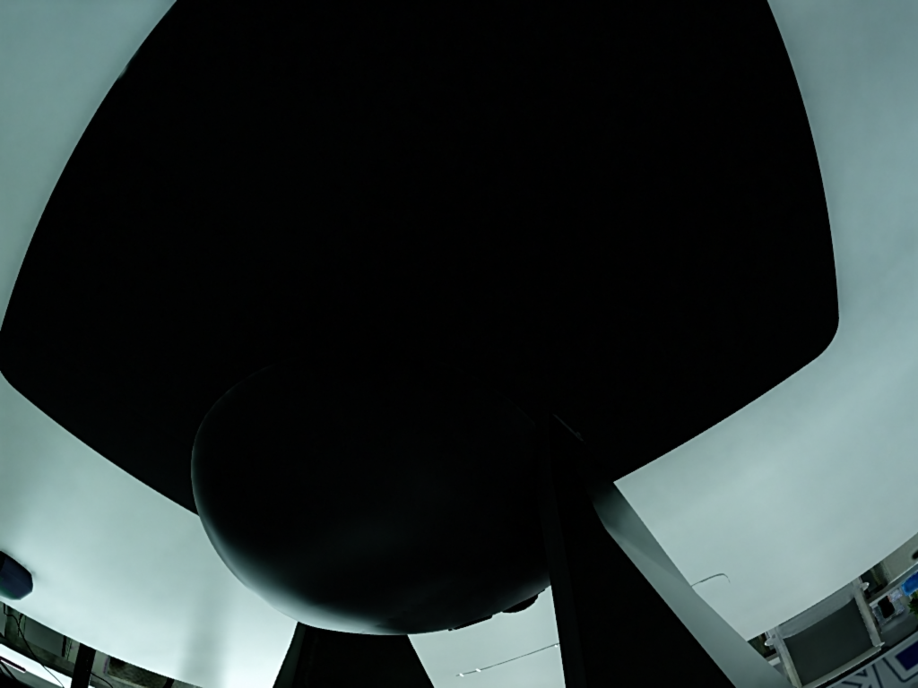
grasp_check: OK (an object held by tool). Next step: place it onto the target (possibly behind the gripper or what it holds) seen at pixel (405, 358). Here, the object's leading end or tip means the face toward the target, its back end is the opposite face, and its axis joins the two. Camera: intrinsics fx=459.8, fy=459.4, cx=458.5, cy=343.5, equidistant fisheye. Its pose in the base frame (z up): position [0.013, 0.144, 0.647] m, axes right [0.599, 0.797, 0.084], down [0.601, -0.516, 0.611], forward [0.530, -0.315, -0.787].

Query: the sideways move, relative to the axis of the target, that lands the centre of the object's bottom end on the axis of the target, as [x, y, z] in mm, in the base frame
[-6.1, 0.9, 0.0]

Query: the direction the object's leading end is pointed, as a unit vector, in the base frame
[-0.18, 0.01, -0.98]

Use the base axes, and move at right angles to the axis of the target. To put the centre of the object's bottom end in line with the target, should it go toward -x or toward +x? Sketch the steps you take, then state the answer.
Move to the right ≈ -3.2 mm, along [0.65, 0.76, 0.00]
Move further from the camera ≈ -5.2 mm, along [0.76, -0.65, 0.00]
x: -3.2 × 0.65 + -5.2 × 0.76 = -6.0 mm
So: -x

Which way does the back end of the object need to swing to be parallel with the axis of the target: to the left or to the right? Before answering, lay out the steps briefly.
Leading end at (419, 472)
30 mm back along its center line: (441, 602)
If it were straight, that would be at (425, 597)
The difference has a component of 16.3 px to the right
At about 5.25 px/mm, that's 16.3 / 5.25 = 3.1 mm
Its back end leans asin(3.1 / 30) = 6° that way, so its leading end points to the left
So: left

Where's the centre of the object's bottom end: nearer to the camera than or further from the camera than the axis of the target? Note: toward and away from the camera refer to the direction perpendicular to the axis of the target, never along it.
further

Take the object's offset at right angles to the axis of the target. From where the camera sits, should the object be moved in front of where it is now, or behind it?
in front

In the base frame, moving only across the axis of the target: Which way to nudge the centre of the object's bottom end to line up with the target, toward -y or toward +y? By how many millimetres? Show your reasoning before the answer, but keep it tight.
Move to the right ≈ -3.2 mm, along [0.65, 0.76, 0.00]
Move further from the camera ≈ -5.2 mm, along [0.76, -0.65, 0.00]
y: -3.2 × 0.76 + -5.2 × -0.65 = 0.9 mm
So: +y, 0.9 mm

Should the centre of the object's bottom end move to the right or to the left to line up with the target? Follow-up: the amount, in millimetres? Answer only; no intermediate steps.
left, 3.2 mm

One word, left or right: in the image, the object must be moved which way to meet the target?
left

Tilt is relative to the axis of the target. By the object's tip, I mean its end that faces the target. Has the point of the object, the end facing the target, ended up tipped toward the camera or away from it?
Toward the camera

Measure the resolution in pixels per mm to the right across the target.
3.7

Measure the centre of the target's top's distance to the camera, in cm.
12.4 cm

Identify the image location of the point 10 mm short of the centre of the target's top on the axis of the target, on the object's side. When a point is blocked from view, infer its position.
(404, 383)

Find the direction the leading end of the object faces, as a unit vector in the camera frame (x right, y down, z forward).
[-0.18, -0.71, 0.68]

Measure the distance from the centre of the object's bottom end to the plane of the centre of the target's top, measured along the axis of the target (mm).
34.0 mm

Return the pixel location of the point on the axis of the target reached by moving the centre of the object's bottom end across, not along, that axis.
(404, 458)

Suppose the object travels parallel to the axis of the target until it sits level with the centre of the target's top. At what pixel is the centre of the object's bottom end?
(417, 373)
